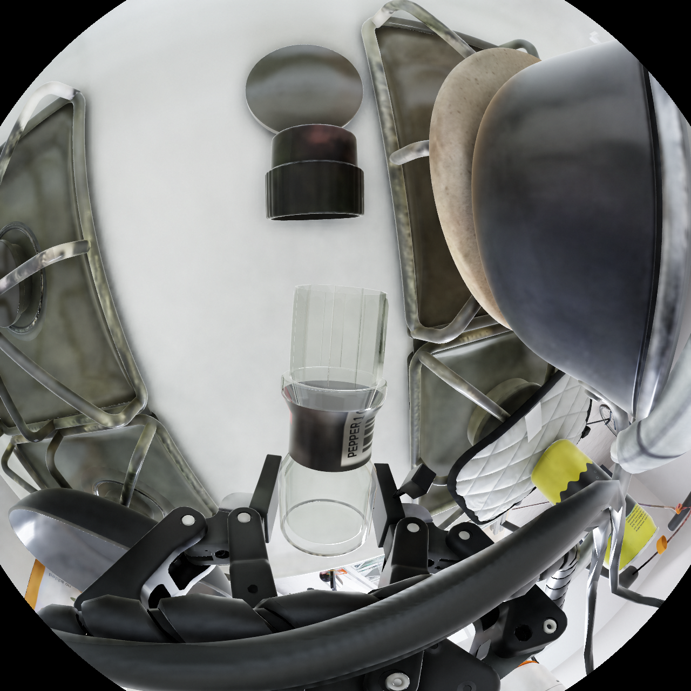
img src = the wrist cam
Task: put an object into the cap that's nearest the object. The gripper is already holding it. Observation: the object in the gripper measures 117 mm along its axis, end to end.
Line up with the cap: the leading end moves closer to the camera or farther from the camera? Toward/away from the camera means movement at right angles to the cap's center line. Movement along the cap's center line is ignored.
Farther
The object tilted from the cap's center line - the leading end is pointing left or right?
Right
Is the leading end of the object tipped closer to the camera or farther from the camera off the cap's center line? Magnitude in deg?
15° farther
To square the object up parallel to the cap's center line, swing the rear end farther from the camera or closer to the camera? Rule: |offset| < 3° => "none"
Farther
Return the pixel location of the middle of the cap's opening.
(315, 216)
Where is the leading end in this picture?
(341, 289)
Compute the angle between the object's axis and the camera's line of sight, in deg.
86
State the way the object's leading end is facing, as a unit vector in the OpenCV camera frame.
[0.08, -0.99, -0.12]
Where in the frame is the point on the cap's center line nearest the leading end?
(317, 282)
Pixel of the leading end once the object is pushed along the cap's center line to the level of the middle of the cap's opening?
(339, 212)
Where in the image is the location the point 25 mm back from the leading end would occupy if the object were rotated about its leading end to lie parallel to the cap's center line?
(342, 348)
